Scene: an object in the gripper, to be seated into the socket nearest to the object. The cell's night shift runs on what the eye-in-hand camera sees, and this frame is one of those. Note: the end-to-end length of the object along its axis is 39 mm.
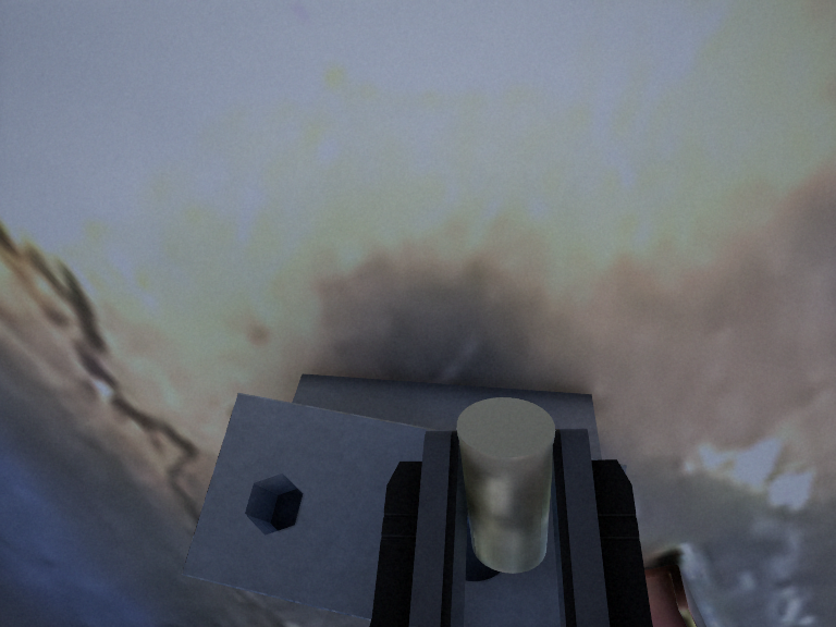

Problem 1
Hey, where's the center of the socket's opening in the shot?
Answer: x=471, y=546
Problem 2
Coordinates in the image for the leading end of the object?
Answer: x=508, y=546
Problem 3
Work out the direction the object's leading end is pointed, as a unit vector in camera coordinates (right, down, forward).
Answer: [0.09, 0.77, 0.63]
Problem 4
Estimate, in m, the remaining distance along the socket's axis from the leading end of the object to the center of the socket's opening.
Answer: Unclear from nearly end-on: about 0.031 to 0.052 m. A look from the side would settle it.
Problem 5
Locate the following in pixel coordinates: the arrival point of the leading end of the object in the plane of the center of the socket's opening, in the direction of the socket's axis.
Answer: x=509, y=557
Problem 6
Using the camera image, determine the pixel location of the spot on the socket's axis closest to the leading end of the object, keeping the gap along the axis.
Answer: x=463, y=533
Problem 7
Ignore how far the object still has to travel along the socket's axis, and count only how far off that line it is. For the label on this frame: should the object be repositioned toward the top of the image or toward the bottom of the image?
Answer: Top
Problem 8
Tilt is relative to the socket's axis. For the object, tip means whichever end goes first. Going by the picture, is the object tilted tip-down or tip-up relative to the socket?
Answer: tip-down
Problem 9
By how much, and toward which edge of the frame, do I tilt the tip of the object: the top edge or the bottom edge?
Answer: 28° toward the top edge
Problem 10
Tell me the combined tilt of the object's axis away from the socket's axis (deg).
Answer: 28 deg
